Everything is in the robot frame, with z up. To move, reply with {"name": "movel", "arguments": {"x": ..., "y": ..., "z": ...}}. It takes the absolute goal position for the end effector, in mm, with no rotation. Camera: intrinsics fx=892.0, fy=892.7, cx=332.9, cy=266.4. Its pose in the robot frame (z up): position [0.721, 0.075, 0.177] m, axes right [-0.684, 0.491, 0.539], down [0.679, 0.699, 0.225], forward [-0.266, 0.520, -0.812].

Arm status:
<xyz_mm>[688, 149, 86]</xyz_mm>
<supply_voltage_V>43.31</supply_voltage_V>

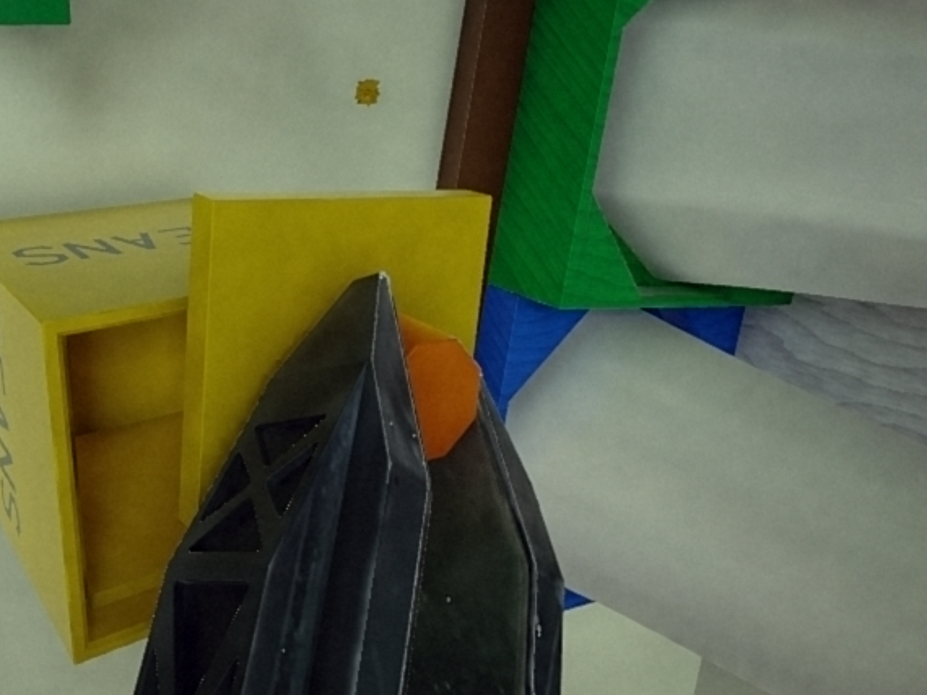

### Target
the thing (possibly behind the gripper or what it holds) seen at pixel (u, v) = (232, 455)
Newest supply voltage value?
43.31 V
